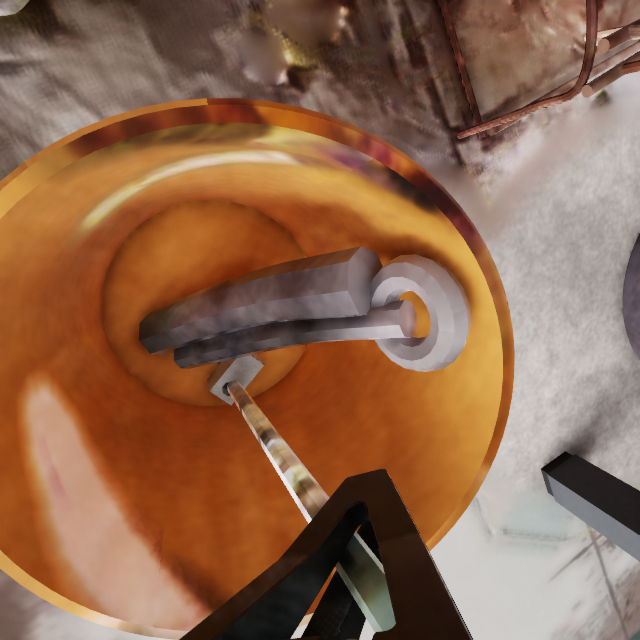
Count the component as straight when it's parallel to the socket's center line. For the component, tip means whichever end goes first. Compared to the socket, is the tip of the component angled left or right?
Left.
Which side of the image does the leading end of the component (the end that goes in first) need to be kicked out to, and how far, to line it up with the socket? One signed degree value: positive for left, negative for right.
-4°
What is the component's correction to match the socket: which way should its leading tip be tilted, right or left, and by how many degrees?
Right, 4 degrees
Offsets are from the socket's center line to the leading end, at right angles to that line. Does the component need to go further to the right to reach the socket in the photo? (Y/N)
N
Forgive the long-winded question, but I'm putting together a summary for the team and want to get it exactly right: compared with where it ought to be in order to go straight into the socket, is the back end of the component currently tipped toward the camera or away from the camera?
Toward
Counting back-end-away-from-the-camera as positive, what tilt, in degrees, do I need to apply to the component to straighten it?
7 degrees
